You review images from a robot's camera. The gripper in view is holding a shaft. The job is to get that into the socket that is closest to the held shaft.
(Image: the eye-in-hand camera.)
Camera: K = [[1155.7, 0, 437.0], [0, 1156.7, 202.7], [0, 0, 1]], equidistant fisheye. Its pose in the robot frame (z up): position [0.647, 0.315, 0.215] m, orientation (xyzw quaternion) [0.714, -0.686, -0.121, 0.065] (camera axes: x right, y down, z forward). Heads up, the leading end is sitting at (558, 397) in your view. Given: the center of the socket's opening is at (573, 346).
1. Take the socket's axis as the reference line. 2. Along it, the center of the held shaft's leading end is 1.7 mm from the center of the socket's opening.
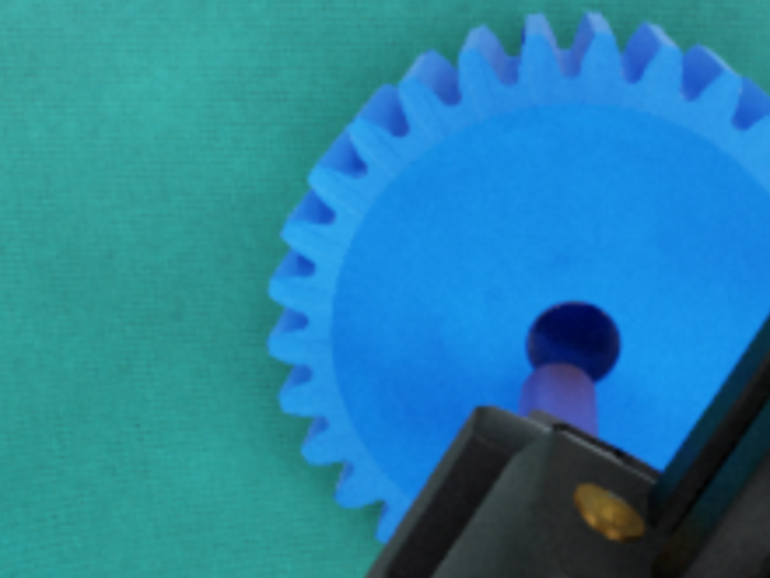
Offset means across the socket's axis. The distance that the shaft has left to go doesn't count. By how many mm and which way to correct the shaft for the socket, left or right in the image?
2.8 mm right
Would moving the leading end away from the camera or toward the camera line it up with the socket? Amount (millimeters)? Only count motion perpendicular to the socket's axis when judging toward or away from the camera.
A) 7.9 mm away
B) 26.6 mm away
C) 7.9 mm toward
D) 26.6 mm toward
C
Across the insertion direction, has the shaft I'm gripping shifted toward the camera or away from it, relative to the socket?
It has shifted away from the camera.
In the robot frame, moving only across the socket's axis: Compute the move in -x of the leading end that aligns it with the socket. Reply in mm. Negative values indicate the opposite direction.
-8.1
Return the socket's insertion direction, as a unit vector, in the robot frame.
[0.00, 0.00, -1.00]
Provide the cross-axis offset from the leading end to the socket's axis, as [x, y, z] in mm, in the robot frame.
[8.1, -1.9, 0.0]
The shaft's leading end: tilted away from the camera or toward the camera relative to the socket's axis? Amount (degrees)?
0.6° away
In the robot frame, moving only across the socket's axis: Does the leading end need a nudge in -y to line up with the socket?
yes
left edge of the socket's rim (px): (528, 348)
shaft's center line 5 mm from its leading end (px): (557, 410)
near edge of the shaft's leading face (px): (556, 361)
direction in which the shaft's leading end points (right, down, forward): [0.11, -0.25, 0.96]
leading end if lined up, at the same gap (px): (573, 350)
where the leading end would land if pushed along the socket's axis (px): (558, 392)
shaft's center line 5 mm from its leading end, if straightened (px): (558, 410)
